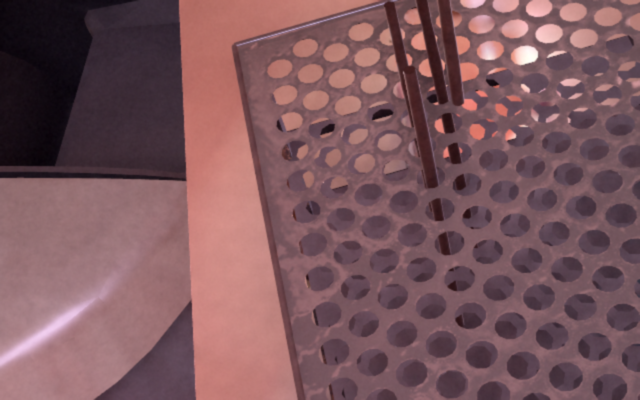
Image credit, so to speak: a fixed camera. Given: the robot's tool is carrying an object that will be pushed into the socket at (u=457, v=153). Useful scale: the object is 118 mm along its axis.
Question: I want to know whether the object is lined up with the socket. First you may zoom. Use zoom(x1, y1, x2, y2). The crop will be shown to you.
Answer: zoom(370, 0, 590, 220)
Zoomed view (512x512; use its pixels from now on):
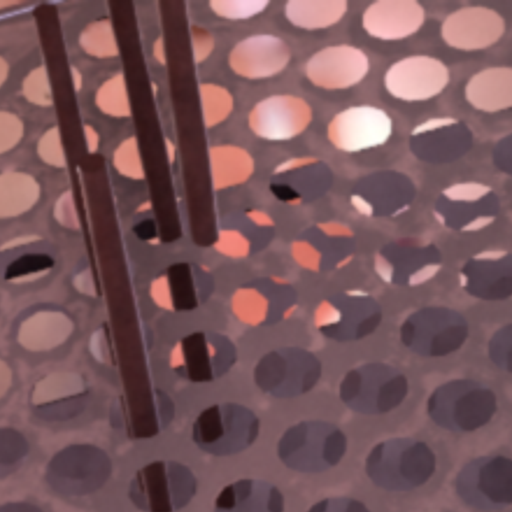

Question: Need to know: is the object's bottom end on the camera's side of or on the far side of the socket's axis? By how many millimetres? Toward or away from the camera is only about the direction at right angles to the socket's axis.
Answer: Camera's side, 3.2 mm

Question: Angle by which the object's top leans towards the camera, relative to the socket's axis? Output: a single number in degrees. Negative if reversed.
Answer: -4

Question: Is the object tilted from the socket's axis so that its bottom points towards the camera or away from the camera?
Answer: Towards

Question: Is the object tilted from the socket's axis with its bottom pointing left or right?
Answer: Left

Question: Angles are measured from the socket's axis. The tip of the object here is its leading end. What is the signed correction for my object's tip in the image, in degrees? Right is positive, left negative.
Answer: 2°

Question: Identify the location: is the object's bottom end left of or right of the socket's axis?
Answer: Right

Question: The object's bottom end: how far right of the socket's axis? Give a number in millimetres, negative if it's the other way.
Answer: 2.9

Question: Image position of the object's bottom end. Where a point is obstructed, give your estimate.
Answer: (205, 237)

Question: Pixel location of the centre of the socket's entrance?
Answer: (203, 356)

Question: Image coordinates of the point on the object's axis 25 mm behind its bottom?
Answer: (182, 69)

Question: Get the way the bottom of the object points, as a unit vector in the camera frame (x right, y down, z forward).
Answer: [0.18, 0.66, 0.72]

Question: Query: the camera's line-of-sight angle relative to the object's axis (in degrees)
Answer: 47°

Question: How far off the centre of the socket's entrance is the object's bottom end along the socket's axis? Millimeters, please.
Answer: 24.3 mm

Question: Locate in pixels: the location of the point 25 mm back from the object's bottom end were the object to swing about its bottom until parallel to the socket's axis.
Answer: (176, 80)

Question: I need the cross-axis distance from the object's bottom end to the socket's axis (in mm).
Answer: 4.3 mm

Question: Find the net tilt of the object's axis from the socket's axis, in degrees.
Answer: 4°
